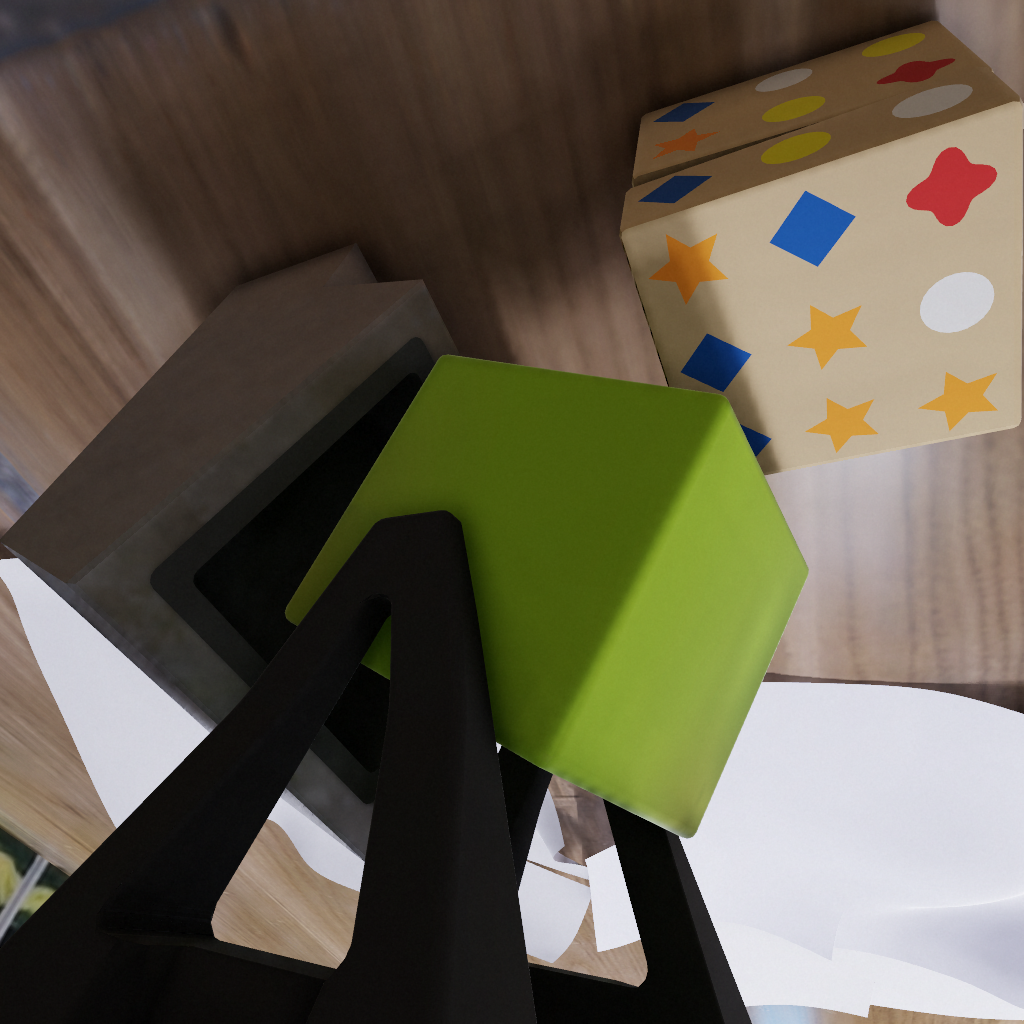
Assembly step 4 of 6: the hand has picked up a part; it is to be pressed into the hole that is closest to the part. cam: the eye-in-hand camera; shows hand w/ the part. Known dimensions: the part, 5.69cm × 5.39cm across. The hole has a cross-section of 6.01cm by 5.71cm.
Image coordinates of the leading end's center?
(452, 547)
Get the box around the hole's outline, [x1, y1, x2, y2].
[188, 368, 528, 776]
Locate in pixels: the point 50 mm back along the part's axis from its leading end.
(671, 631)
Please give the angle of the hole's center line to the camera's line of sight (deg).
41 degrees
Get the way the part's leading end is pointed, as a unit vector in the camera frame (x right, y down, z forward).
[-0.74, -0.23, 0.63]
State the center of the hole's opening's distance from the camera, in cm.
15.4 cm
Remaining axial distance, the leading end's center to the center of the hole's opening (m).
0.008 m
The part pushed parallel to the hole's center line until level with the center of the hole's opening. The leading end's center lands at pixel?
(425, 540)
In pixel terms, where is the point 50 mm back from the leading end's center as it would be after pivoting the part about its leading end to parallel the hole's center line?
(670, 607)
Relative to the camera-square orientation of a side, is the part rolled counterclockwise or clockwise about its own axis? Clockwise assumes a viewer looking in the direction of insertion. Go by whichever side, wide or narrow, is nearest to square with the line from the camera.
clockwise
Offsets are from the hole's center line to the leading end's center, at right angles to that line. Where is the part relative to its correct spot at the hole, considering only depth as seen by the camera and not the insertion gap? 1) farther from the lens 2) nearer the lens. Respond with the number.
1
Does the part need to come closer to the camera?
Yes.
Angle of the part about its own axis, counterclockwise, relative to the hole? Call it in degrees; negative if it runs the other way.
18
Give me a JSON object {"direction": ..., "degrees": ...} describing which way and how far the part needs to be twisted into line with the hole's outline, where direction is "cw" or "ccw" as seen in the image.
{"direction": "cw", "degrees": 18}
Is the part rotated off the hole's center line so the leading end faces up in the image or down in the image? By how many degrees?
up, 4 degrees
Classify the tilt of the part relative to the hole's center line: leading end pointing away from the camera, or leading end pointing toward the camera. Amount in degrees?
toward, 3 degrees
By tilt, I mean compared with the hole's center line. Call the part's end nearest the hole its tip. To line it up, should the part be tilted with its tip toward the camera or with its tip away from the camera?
Tilt it 3° with its tip away from the camera.
